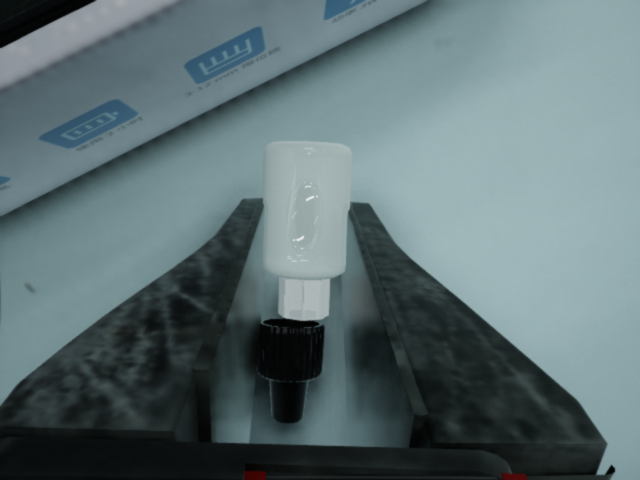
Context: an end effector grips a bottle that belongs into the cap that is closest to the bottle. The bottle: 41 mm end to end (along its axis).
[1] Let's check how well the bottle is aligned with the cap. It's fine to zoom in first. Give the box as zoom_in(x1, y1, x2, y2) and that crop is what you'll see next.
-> zoom_in(150, 140, 410, 400)
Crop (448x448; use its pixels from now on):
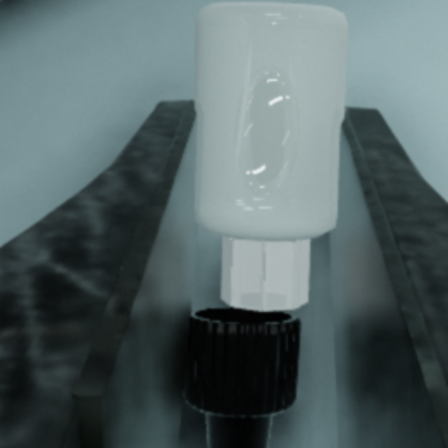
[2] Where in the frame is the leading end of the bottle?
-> [264, 300]
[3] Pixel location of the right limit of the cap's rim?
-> [292, 317]
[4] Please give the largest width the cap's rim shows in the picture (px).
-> 97 px
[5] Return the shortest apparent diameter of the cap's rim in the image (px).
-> 15 px
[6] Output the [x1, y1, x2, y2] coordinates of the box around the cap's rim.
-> [194, 308, 292, 323]
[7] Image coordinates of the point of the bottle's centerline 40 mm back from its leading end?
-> [272, 12]
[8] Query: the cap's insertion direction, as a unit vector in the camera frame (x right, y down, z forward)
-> [-0.04, 1.00, 0.00]
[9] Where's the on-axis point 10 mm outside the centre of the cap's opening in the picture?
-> [246, 244]
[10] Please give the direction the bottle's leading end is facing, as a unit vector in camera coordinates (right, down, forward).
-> [-0.03, 0.99, 0.11]
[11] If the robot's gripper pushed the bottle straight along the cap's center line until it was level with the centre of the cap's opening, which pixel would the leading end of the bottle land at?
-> [263, 316]
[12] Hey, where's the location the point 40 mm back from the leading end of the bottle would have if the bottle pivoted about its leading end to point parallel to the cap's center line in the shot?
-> [276, 16]
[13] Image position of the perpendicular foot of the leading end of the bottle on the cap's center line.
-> [243, 299]
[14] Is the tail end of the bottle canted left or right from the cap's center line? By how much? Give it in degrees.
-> left, 1°
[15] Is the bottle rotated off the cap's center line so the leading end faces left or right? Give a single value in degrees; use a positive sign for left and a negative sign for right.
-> -1
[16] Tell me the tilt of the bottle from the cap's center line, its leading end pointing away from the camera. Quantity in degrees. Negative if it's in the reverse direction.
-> 6
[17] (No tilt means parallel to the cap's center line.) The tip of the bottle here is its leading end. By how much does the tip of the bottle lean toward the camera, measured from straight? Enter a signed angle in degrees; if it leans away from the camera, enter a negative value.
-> -6°
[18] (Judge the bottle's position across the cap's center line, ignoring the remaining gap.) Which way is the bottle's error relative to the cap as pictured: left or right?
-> Right
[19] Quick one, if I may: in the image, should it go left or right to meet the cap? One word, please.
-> left
